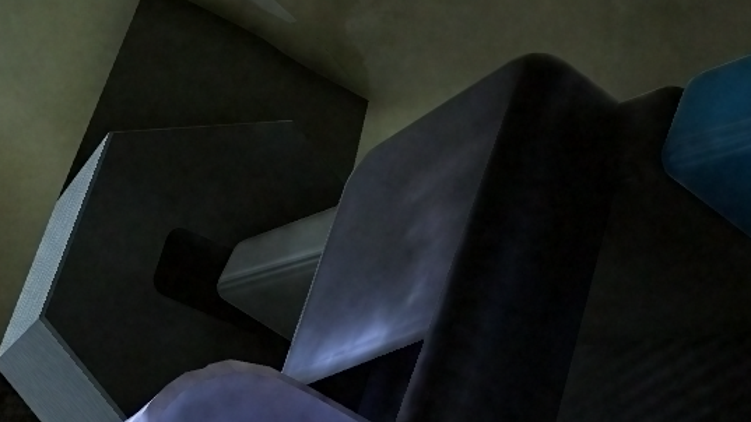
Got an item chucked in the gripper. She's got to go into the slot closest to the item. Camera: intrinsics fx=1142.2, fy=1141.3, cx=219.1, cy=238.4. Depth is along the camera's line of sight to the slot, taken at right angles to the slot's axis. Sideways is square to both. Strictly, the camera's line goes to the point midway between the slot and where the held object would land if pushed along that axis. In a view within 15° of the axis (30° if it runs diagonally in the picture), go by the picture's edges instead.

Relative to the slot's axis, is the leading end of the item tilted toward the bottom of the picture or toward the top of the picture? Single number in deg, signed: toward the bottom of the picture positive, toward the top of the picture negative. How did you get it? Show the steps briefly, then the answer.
Leading end at [291, 309]
50 mm back along its center line: [637, 233]
If it were straight, that would be at [603, 137]
The difference has a component of 99.7 px toward the bottom of the picture
At about 15.13 px/mm, that's 99.7 / 15.13 = 6.6 mm
Its tail end leans asin(6.6 / 50) = 8° that way, so its leading end points toward the top of the picture
Answer: -8
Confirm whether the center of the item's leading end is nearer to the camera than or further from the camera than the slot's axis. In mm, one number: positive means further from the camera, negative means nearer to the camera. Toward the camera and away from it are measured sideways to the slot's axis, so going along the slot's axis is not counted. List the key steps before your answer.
Leading end at [291, 309], slot at [241, 290]
Gap along the axis ≈ 1.8 mm
Pushed straight in, it lands at [284, 312]
Its miss has a component of 25.5 px further from the camera
Scale that way ≈ 8.33 px/mm
Offset = 25.5 / 8.33 = 3.1 mm
Answer: 3.1
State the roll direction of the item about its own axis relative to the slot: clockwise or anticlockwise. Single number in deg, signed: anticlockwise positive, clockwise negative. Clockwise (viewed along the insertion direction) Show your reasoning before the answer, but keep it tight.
Across its leading end, its midline runs from [277, 337] to [304, 280]
Matched to the slot, that would run from [281, 339] to [301, 278]
So it's rolled about 7° clockwise
Answer: -7
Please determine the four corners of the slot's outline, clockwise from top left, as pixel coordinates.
[171, 222], [328, 291], [310, 357], [149, 289]
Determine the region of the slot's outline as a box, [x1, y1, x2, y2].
[149, 222, 328, 357]
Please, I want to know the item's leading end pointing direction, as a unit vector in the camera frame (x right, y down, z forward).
[-0.40, 0.16, 0.90]
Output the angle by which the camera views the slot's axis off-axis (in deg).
27
